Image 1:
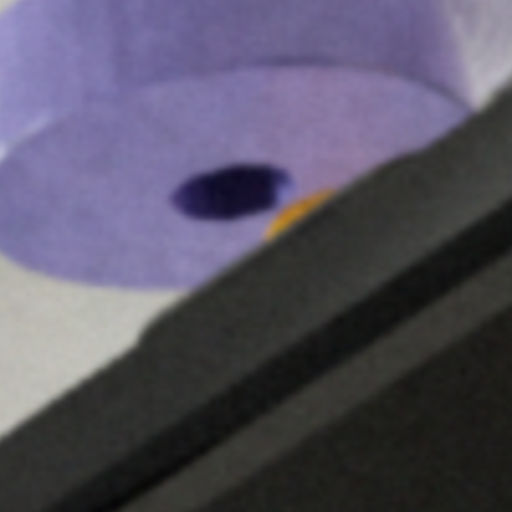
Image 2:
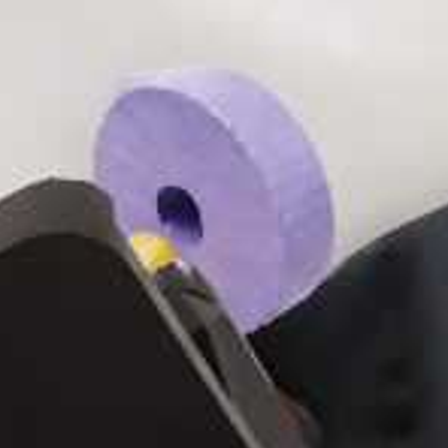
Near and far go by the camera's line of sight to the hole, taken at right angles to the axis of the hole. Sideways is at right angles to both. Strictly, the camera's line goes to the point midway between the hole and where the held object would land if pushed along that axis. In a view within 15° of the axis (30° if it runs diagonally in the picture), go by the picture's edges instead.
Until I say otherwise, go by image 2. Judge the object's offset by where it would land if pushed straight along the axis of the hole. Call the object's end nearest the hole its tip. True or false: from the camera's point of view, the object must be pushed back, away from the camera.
False

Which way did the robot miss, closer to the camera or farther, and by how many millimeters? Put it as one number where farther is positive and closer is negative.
+6.0 mm

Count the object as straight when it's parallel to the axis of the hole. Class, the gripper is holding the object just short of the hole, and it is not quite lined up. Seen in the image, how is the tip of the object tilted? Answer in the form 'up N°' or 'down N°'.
up 13°

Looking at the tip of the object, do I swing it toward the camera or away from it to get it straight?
Away

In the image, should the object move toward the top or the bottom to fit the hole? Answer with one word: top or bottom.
top

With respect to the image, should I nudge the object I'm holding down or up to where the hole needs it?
up
